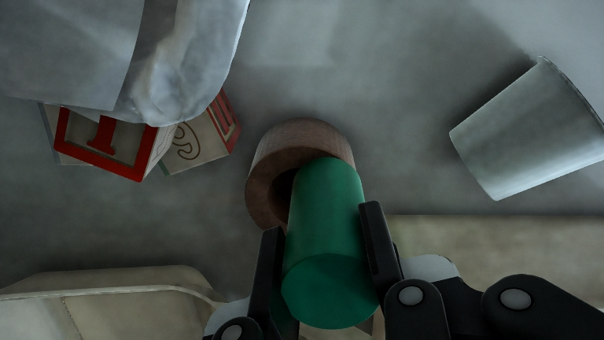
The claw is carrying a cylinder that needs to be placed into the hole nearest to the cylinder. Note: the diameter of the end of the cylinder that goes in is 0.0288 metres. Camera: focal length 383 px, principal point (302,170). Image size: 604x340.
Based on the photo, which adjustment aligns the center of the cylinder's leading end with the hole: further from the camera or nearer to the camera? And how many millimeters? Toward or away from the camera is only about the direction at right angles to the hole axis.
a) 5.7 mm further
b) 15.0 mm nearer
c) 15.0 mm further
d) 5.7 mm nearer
a
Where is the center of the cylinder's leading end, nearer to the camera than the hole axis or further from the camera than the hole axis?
Nearer
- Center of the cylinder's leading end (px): (327,187)
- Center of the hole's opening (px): (302,198)
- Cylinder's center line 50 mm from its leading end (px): (331,270)
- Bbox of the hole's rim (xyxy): [267, 167, 337, 227]
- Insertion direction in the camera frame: [0.02, -0.46, 0.89]
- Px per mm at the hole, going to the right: 2.4
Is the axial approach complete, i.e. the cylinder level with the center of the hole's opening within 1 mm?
Yes
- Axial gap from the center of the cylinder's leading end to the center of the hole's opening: 0.4 mm
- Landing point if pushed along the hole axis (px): (326,187)
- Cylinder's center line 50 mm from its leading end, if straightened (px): (332,270)
